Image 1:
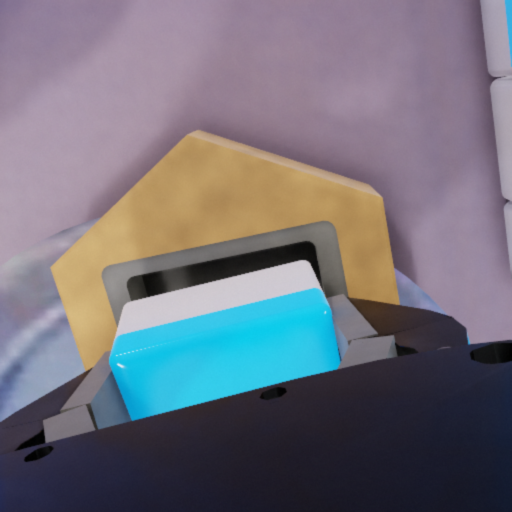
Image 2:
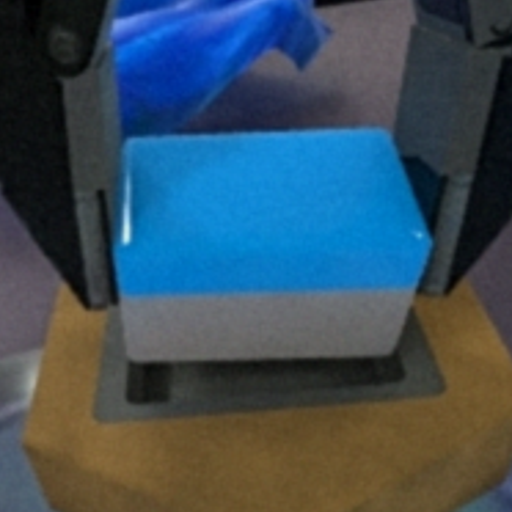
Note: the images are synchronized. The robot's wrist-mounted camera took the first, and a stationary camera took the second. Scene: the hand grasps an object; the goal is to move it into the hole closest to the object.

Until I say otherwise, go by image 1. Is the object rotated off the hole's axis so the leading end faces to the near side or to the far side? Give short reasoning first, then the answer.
Leading end at (231, 336)
20 mm back along its center line: (235, 378)
If it were straight, that would be at (224, 370)
The difference has a component of 6.7 px to the far side
At about 3.68 px/mm, that's 6.7 / 3.68 = 1.8 mm
Its rear end leans asin(1.8 / 20) = 5° that way, so its leading end points to the near side
Answer: Near side
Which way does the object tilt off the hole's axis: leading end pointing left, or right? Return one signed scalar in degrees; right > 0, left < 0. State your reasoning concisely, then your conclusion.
Leading end at (231, 336)
20 mm back along its center line: (235, 378)
If it were straight, that would be at (224, 370)
The difference has a component of 11.7 px right
At about 4.1 px/mm, that's 11.7 / 4.1 = 2.9 mm
Its rear end leans asin(2.9 / 20) = 8° that way, so its leading end points left
Answer: -8
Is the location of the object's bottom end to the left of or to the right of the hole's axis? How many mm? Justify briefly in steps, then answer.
Leading end at (231, 336), hole at (234, 324)
Gap along the axis ≈ 8.6 mm
Pushed straight in, it lands at (233, 324)
Its miss has a component of 0.6 px left
Scale that way ≈ 3.42 px/mm
Offset = 0.6 / 3.42 = 0.2 mm
Answer: Left, 0.2 mm
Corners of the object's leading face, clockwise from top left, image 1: (121, 301), (309, 256), (331, 367), (160, 409)
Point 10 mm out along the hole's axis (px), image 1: (231, 338)
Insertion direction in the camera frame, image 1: [0.03, -0.28, 0.96]
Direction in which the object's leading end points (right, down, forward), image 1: [-0.09, -0.39, 0.92]
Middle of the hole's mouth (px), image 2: (254, 330)
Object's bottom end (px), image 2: (252, 298)
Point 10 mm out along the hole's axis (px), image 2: (253, 292)
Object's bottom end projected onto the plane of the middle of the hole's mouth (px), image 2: (254, 330)
